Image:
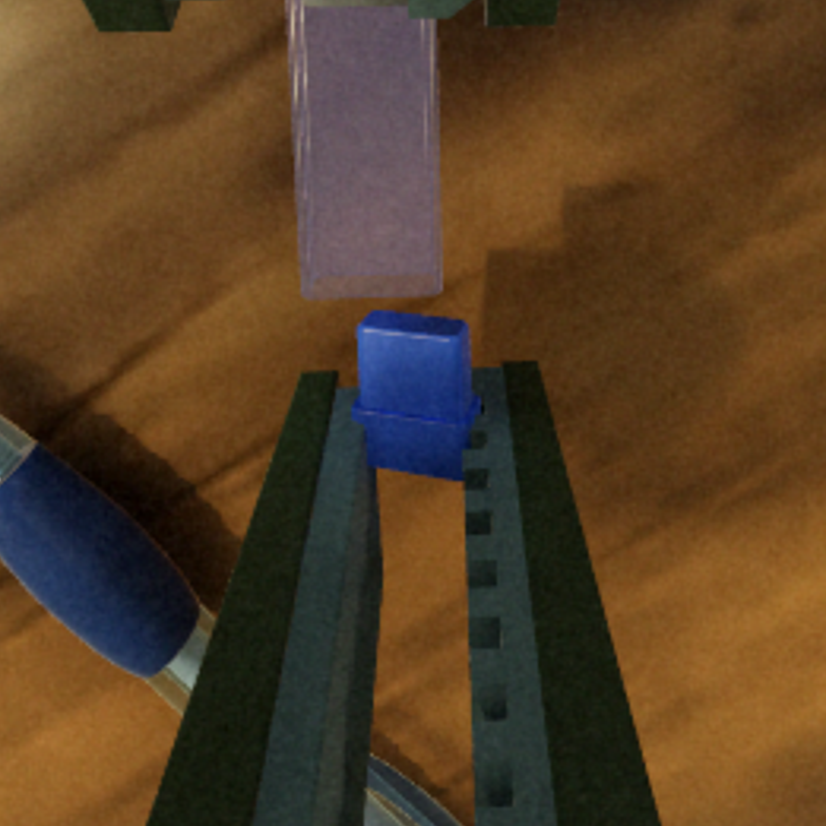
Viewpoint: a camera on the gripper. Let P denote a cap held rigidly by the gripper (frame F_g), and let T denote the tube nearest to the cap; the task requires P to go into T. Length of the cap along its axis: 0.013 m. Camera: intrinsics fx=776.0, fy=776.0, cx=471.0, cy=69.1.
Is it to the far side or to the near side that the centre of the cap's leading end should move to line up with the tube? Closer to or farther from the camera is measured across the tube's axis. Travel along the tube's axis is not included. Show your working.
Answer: Leading end at [412, 322], tube at [374, 284]
Gap along the axis ≈ 5.7 mm
Pushed straight in, it lands at [410, 258]
Its miss has a component of 23.0 px to the far side
Scale that way ≈ 5.1 px/mm
Offset = 23.0 / 5.1 = 4.5 mm
So: Near side

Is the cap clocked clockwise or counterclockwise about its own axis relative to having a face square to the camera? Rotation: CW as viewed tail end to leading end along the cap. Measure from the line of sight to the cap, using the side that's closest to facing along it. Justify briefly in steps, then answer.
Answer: Across its leading end, its midline runs from [362, 316] to [465, 328]
Square to the camera, that would run from [357, 326] to [467, 318]
So it's rolled about 21° counterclockwise
So: Counterclockwise

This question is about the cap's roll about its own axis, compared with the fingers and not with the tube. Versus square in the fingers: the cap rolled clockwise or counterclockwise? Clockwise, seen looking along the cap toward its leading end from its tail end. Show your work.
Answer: Across its leading end, its midline runs from [362, 316] to [465, 328]
Square in the fingers, that would run from [357, 325] to [467, 320]
So it's rolled about 18° counterclockwise
So: Counterclockwise

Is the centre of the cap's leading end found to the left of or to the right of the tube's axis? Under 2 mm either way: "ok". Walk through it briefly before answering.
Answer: Leading end at [412, 322], tube at [374, 284]
Gap along the axis ≈ 5.7 mm
Pushed straight in, it lands at [410, 258]
Its miss has a component of 37.5 px right
Scale that way ≈ 12.51 px/mm
Offset = 37.5 / 12.51 = 3.0 mm
So: Right

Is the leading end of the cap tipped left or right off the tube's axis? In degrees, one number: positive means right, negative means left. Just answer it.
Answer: -1

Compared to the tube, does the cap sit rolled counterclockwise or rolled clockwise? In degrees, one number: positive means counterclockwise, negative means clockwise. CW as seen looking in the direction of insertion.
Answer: 18

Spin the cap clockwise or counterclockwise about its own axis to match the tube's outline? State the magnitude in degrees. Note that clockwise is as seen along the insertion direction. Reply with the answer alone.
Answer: Clockwise, 18 deg

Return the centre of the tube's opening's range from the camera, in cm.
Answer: 6.3 cm

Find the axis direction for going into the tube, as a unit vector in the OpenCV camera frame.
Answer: [-0.02, -0.99, -0.16]

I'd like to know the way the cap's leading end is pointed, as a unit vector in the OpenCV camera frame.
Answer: [-0.03, -0.99, -0.17]
